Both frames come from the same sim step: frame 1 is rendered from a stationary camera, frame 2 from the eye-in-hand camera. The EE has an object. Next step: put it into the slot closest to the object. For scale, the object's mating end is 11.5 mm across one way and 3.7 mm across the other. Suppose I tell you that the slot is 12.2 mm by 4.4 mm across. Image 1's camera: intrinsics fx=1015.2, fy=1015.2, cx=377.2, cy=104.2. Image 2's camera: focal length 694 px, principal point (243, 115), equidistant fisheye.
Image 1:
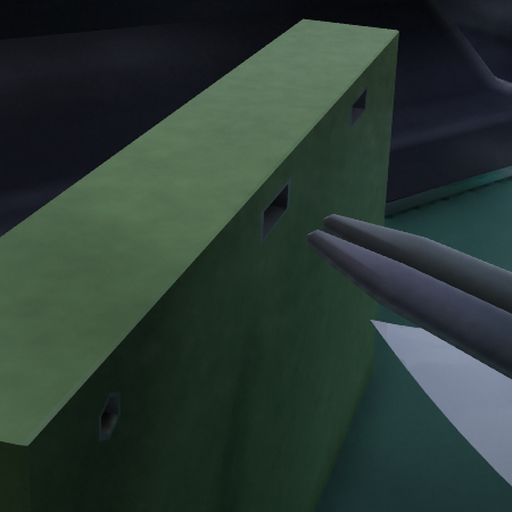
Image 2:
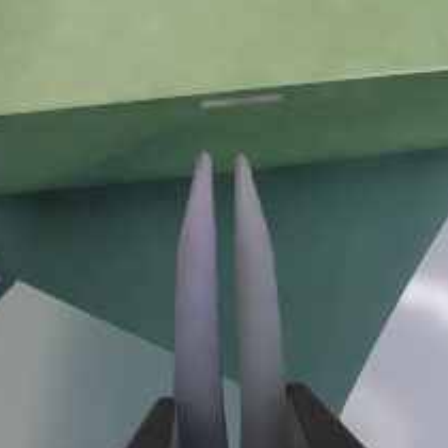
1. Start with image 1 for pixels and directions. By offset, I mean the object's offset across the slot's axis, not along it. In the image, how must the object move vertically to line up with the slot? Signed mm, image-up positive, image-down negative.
+1.6 mm
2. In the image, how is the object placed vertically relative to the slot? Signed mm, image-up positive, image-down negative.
-1.6 mm
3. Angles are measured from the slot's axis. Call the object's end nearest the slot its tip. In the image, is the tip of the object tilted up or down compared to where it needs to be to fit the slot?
up
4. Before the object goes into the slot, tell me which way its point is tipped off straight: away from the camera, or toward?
Toward
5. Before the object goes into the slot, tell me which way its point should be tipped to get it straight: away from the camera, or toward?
Away
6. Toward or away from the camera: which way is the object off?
Toward the camera
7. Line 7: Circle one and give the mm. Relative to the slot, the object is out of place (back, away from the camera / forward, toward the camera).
Forward, toward the camera, 3.5 mm
